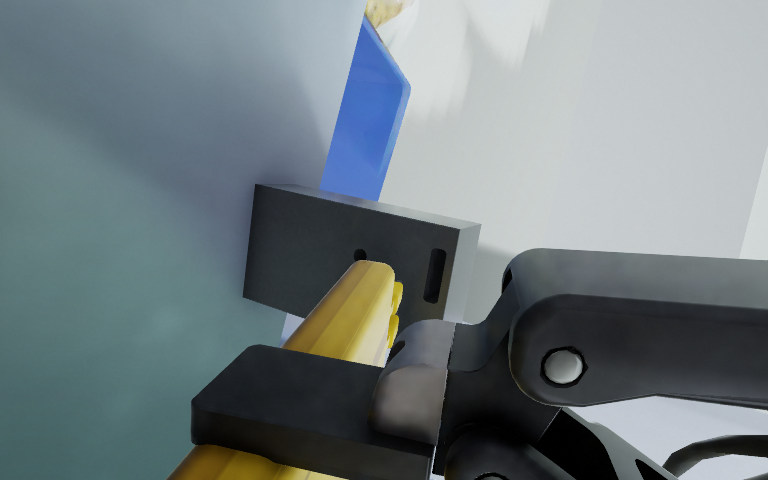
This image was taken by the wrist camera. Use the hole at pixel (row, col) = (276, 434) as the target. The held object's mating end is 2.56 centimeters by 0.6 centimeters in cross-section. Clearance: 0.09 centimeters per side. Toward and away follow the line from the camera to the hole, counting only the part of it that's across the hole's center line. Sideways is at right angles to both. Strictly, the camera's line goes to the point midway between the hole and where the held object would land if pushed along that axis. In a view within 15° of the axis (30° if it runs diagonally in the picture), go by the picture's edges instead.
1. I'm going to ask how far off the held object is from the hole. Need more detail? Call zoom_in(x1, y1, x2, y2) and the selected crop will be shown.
zoom_in(260, 170, 510, 420)
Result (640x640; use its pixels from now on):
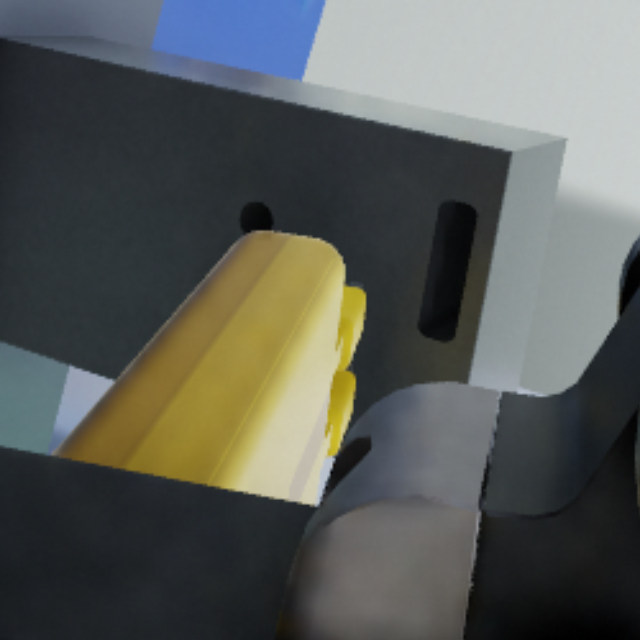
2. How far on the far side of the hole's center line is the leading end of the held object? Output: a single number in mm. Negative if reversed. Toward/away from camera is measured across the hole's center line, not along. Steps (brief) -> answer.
Leading end at (350, 339), hole at (447, 271)
Gap along the axis ≈ 11.5 mm
Pushed straight in, it lands at (374, 327)
Its miss has a component of 90.0 px to the far side
Scale that way ≈ 4.71 px/mm
Offset = 90.0 / 4.71 = 19.1 mm
Answer: 19.1
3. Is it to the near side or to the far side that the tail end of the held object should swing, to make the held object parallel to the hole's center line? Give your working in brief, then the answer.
Leading end at (350, 339)
50 mm back along its center line: (302, 450)
If it were straight, that would be at (215, 407)
The difference has a component of 52.7 px to the near side
At about 5.58 px/mm, that's 52.7 / 5.58 = 9.4 mm
Its tail end leans asin(9.4 / 50) = 11° that way, so its leading end points to the far side
Answer: Far side
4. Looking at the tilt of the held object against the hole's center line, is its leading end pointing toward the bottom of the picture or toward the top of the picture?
Up
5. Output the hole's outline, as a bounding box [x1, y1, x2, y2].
[416, 197, 479, 345]
